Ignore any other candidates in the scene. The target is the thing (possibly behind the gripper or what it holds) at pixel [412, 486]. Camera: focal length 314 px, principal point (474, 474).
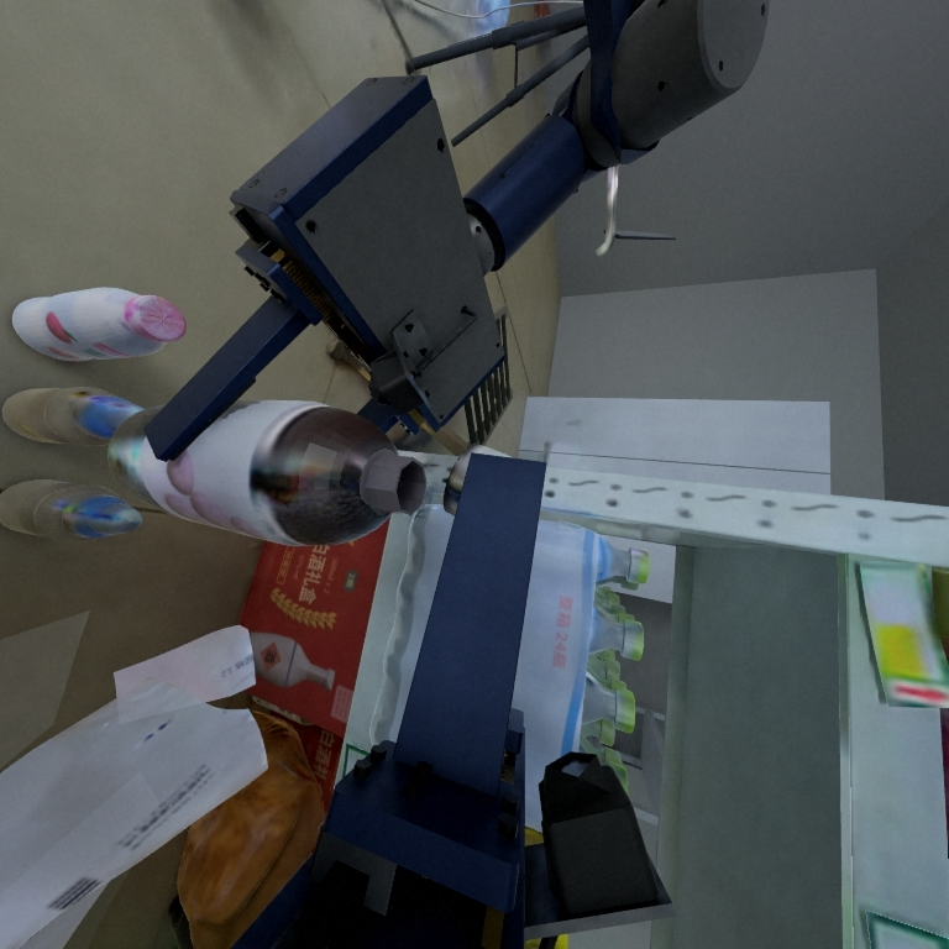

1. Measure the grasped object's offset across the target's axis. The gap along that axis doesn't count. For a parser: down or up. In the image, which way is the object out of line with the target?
up
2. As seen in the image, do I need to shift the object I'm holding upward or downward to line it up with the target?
downward
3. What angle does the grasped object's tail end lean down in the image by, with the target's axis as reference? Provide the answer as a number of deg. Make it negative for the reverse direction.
+16
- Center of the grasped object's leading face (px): (463, 478)
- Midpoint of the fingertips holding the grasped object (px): (510, 482)
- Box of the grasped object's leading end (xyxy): [442, 443, 482, 513]
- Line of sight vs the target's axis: 59 degrees
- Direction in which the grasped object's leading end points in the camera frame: [-0.87, -0.37, 0.33]
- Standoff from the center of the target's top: 24.1 mm
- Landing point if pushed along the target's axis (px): (414, 472)
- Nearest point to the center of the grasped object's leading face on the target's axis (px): (461, 493)
